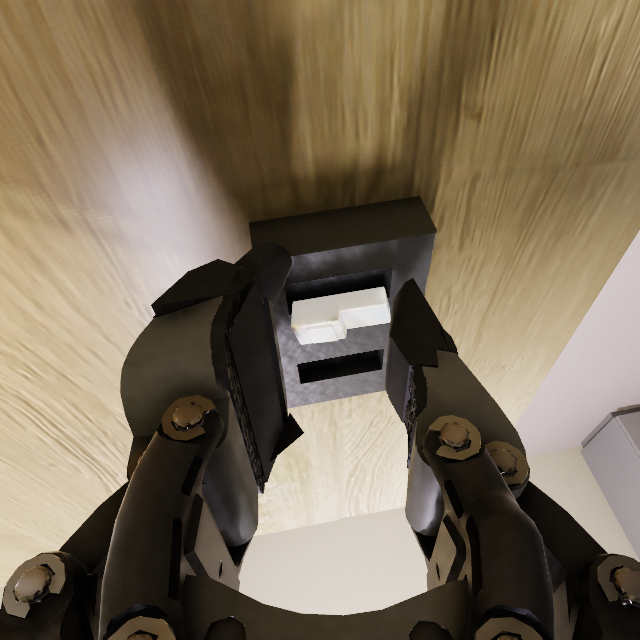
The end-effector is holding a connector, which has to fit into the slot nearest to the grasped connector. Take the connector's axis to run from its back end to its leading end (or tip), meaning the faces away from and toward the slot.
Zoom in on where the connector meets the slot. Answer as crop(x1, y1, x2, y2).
crop(220, 180, 440, 400)
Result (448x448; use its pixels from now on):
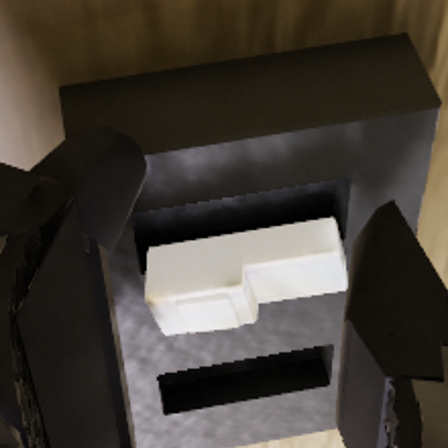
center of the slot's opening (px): (242, 228)
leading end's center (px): (246, 251)
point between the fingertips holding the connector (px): (245, 257)
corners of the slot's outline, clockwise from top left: (130, 213), (351, 177), (345, 241), (140, 275)
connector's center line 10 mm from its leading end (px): (247, 310)
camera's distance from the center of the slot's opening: 13.4 cm
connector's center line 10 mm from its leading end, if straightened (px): (262, 308)
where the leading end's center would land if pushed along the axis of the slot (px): (241, 231)
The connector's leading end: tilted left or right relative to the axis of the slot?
right
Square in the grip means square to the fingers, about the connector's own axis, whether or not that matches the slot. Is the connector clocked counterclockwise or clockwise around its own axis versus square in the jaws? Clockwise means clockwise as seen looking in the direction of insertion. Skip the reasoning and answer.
counterclockwise
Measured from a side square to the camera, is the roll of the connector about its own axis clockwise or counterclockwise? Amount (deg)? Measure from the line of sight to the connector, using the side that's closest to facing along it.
13 degrees counterclockwise
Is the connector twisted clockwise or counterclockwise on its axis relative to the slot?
counterclockwise
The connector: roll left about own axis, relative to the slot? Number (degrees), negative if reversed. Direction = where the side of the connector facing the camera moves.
13
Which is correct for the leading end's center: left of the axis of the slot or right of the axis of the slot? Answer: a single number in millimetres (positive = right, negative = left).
-0.4
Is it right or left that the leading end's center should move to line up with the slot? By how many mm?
0.4 mm right
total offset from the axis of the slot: 0.7 mm
